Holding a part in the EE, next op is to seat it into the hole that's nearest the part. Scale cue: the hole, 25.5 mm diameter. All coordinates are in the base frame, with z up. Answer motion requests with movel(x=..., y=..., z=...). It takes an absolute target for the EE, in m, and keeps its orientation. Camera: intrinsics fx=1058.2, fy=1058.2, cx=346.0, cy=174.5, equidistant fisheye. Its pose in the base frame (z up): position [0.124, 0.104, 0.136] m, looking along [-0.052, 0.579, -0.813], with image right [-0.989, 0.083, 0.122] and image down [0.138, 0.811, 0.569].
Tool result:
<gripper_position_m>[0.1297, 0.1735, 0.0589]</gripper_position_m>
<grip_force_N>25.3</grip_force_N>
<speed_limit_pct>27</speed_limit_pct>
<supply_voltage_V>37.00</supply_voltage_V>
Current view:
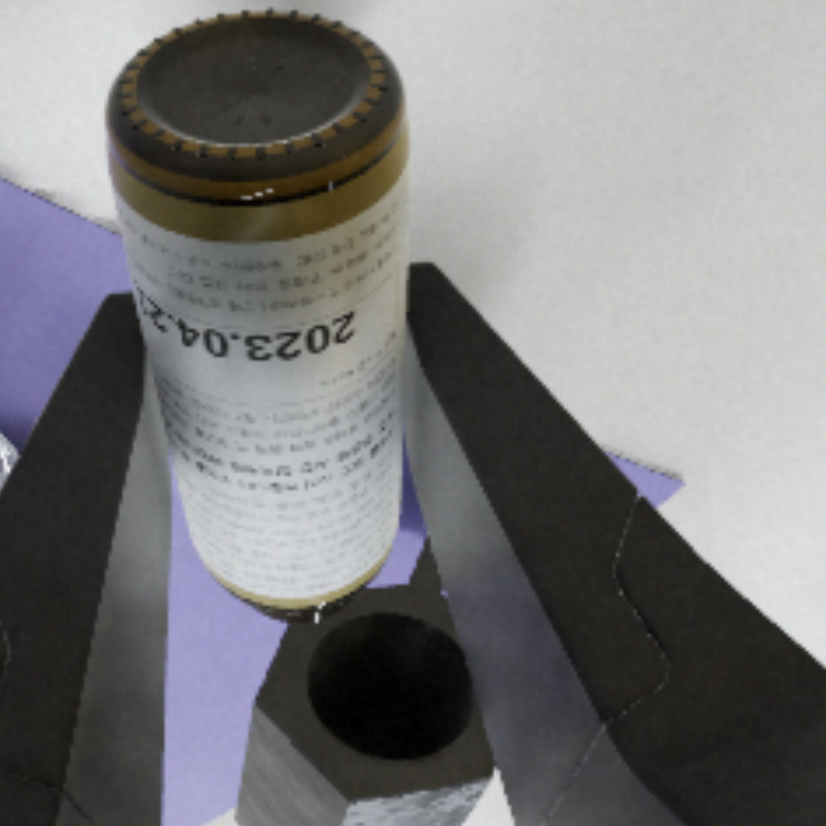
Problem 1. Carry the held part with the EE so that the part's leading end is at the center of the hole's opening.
movel(x=0.1200, y=0.2091, z=0.0589)
